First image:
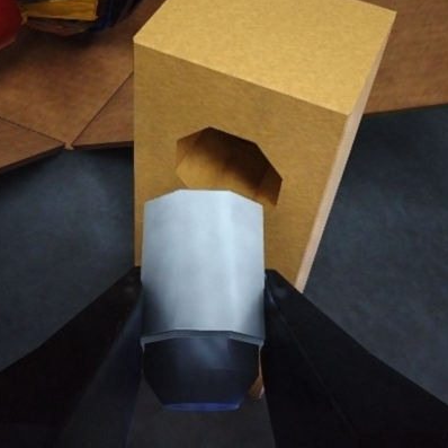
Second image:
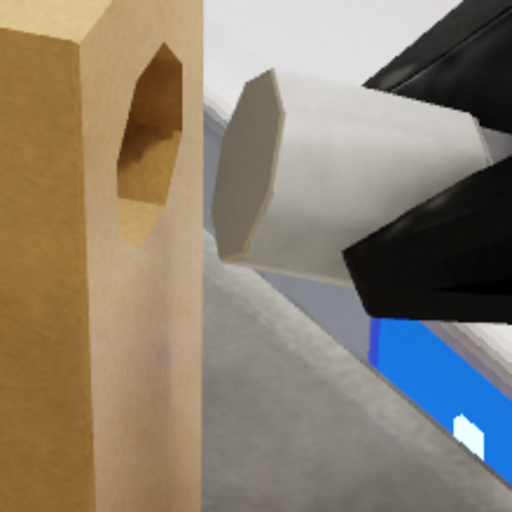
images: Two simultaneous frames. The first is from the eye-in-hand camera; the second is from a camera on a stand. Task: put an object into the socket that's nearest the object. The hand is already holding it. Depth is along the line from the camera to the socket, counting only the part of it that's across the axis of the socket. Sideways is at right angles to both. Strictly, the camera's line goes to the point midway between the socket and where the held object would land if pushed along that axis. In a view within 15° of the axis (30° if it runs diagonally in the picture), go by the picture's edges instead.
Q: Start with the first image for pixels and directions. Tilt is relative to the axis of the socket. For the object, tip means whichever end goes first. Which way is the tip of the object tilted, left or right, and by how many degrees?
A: Left, 27 degrees
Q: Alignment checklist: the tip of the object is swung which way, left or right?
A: left
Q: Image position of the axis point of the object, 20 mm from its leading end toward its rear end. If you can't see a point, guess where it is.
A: (201, 311)
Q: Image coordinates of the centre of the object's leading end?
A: (203, 211)
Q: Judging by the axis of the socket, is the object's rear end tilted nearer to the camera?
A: no
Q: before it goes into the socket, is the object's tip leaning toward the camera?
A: yes
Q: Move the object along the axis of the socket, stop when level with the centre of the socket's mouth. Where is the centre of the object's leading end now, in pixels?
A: (225, 174)
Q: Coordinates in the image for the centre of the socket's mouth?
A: (226, 175)
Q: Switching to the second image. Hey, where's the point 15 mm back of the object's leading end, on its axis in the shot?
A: (362, 190)
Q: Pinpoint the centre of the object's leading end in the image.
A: (243, 164)
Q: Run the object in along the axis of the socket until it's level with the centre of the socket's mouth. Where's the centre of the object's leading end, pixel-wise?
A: (150, 146)
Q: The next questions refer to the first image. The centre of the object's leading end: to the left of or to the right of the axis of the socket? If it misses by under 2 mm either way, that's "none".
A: none
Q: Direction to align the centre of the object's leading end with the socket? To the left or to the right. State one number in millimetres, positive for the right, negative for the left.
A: 0
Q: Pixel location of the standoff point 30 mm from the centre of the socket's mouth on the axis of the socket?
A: (162, 284)
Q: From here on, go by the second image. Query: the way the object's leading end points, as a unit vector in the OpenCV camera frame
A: [-0.86, -0.18, -0.48]
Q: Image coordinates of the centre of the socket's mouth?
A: (151, 146)
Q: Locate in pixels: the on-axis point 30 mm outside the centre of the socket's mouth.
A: (402, 193)
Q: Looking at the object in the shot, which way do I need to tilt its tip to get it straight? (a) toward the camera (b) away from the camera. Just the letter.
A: b
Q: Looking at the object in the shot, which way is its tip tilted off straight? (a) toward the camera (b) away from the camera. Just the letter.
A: a
